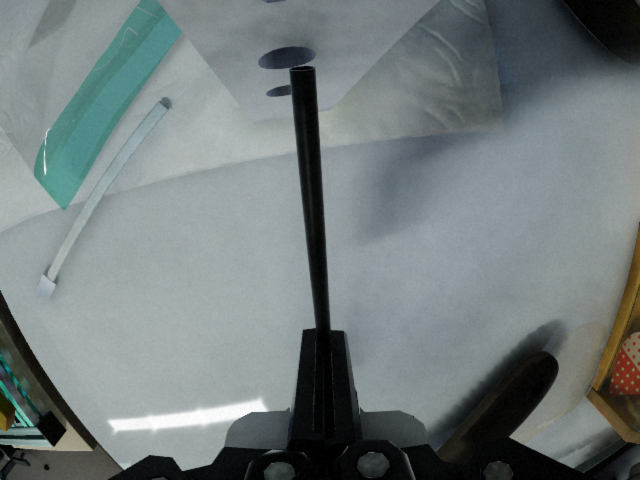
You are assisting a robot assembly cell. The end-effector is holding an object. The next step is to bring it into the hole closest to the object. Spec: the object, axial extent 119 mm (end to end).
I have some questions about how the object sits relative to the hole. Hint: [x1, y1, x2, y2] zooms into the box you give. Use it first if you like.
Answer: [90, 0, 410, 320]
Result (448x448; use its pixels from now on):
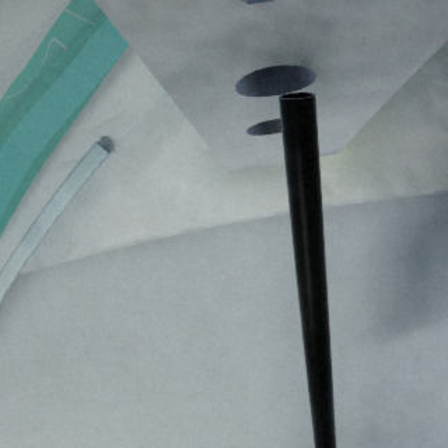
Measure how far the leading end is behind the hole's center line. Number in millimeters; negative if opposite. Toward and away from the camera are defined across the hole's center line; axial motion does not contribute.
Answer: 0
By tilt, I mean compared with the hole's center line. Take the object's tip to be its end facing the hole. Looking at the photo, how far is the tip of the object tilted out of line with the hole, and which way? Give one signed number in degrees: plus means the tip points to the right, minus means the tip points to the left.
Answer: 5°
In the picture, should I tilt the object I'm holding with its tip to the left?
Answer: Yes
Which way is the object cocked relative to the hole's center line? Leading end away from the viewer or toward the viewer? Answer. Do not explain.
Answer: Toward
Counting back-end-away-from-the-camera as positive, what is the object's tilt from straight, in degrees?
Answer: 24 degrees
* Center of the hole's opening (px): [276, 81]
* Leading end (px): [297, 95]
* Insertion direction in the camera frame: [-0.18, -0.95, -0.25]
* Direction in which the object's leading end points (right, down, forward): [-0.06, -0.78, -0.63]
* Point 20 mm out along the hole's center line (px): [312, 280]
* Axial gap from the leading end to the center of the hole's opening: 2 mm
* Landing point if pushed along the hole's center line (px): [294, 79]
